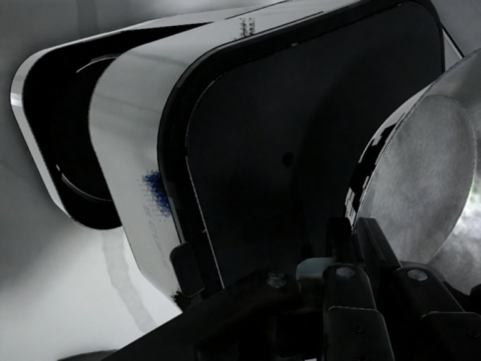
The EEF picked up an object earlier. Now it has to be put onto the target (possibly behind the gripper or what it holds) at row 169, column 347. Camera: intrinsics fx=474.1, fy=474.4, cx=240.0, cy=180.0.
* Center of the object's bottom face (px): (411, 192)
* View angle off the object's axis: 59 deg
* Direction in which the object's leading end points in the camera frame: [-0.57, -0.30, 0.76]
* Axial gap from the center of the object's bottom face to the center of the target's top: 21 mm
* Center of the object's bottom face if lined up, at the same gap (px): (386, 178)
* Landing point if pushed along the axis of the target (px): (372, 182)
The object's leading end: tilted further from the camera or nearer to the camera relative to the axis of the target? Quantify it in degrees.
0 deg
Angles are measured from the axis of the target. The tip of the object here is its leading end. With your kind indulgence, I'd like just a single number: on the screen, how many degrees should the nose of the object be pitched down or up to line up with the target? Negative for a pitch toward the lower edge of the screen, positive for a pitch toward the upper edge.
-6°
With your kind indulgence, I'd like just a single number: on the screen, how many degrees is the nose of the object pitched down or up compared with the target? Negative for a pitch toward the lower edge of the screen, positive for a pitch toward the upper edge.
+6°
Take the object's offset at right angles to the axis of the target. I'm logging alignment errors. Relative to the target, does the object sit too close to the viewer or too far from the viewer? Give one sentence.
It sits too far from the viewer.
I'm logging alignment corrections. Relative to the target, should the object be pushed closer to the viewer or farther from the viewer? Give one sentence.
It should be pushed closer to the viewer.
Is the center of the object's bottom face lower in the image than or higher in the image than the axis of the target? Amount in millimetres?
Lower, 3 mm
